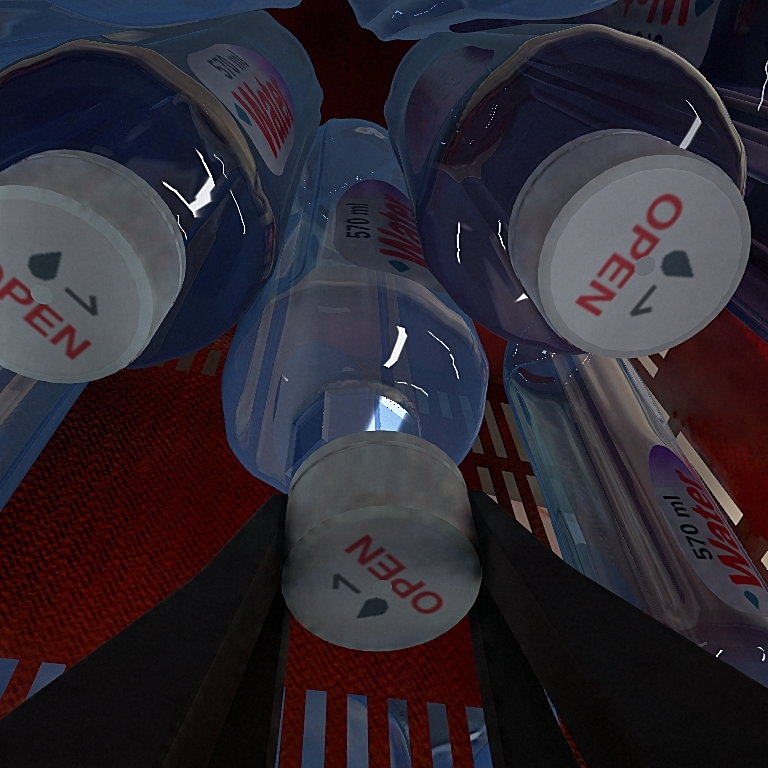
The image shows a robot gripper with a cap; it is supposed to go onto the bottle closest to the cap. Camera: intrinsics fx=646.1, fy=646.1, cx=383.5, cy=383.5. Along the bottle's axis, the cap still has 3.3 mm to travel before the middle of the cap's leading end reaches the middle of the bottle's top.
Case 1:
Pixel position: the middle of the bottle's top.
(356, 491)
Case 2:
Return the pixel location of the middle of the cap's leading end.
(377, 504)
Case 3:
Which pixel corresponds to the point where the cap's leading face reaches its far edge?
(378, 570)
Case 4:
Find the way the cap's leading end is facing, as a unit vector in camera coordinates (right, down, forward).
[-0.05, -0.48, 0.87]
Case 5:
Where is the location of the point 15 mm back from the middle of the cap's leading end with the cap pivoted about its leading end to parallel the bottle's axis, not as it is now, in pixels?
(380, 568)
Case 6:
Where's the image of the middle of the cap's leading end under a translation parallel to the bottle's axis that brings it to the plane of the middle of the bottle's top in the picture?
(376, 491)
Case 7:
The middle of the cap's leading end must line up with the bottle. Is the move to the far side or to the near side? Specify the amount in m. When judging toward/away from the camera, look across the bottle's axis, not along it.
Near side, 0.0003 m
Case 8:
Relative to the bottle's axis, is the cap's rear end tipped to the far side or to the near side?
Near side
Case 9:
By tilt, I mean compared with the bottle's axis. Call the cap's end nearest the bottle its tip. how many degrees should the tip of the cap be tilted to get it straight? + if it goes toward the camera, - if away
+2°
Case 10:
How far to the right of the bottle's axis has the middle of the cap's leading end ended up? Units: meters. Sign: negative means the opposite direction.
0.0038
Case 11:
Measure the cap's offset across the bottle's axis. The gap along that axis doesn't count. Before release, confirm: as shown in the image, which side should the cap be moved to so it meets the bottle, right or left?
Left
